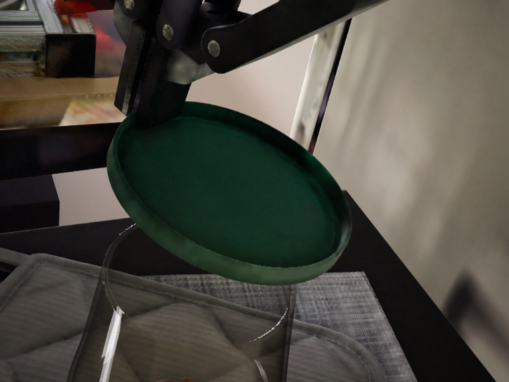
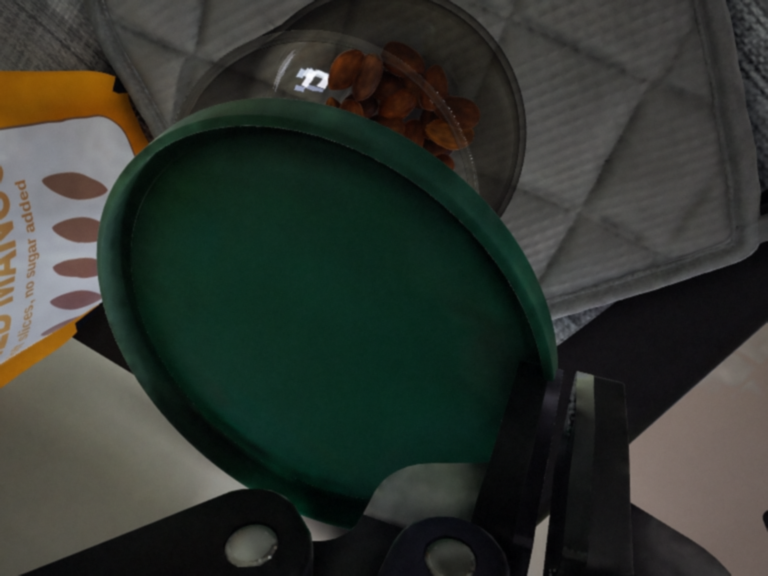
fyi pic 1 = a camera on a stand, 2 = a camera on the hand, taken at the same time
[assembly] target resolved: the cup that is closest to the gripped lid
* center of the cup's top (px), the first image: [201, 273]
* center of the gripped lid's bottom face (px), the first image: [231, 191]
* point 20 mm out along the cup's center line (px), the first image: [209, 231]
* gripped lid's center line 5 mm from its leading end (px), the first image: [236, 180]
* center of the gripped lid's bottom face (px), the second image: [314, 342]
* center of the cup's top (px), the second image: [315, 206]
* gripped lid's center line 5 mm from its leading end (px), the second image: [302, 358]
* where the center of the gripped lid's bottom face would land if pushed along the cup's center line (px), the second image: [345, 290]
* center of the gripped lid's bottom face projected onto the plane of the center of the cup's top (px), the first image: [220, 240]

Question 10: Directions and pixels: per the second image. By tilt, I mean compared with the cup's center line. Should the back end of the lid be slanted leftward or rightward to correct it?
It should be slanted rightward.

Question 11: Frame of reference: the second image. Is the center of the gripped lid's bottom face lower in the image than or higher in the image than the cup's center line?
lower

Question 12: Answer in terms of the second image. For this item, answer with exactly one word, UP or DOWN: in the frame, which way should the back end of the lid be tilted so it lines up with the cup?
UP

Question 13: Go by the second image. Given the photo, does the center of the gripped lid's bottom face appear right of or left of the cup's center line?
right

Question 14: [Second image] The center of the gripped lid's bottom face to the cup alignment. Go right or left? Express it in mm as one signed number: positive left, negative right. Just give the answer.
+6.1
